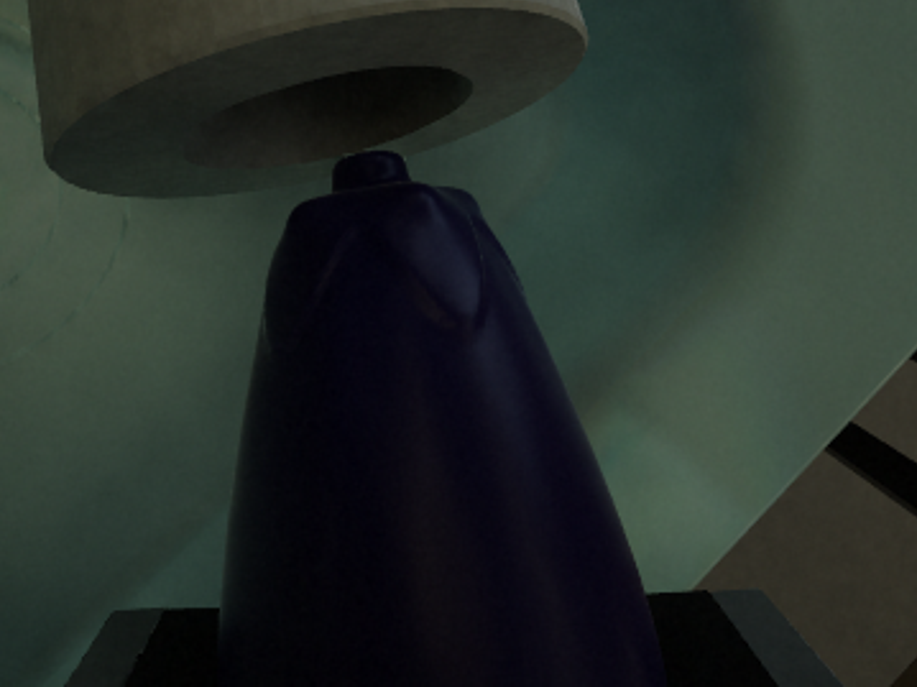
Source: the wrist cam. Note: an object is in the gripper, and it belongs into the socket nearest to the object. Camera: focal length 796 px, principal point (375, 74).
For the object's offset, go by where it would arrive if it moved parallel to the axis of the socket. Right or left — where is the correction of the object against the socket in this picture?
Left
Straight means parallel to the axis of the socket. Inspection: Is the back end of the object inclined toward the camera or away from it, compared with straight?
The back end is inclined 2° away from the camera.
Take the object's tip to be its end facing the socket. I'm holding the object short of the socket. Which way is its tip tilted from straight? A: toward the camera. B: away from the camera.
A
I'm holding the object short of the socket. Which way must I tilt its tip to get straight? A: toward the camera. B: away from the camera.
B
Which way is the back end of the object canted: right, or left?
It's canted left.
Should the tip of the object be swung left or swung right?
It should be swung left.
